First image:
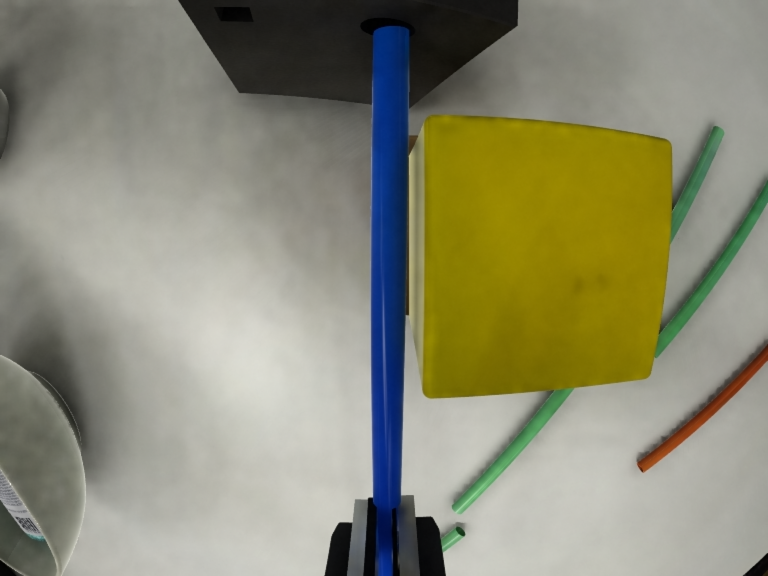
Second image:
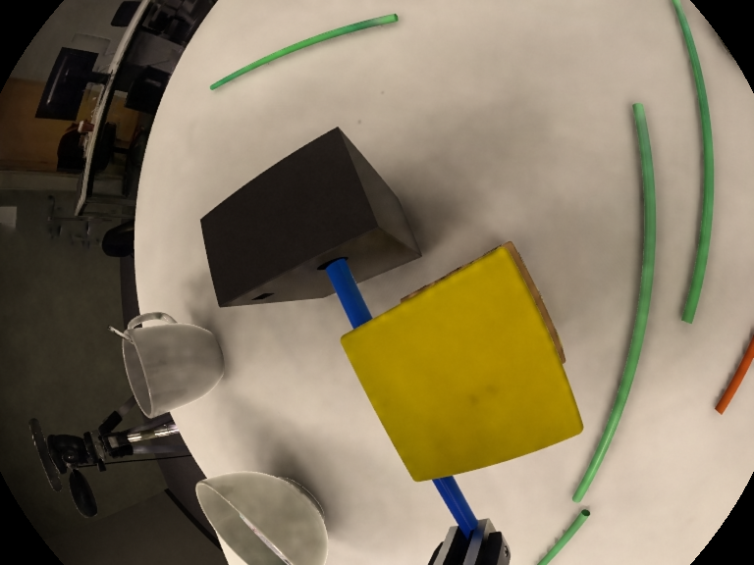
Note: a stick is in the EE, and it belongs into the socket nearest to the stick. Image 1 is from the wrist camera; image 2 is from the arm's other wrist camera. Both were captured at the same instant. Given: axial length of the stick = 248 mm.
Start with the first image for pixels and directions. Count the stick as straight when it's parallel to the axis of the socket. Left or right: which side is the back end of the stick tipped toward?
Right
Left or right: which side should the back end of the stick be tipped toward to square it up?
Left
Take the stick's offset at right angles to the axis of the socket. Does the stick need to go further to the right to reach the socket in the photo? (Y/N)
N
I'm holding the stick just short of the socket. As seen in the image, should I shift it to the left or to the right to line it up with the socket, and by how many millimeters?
To the left, 0.9 mm
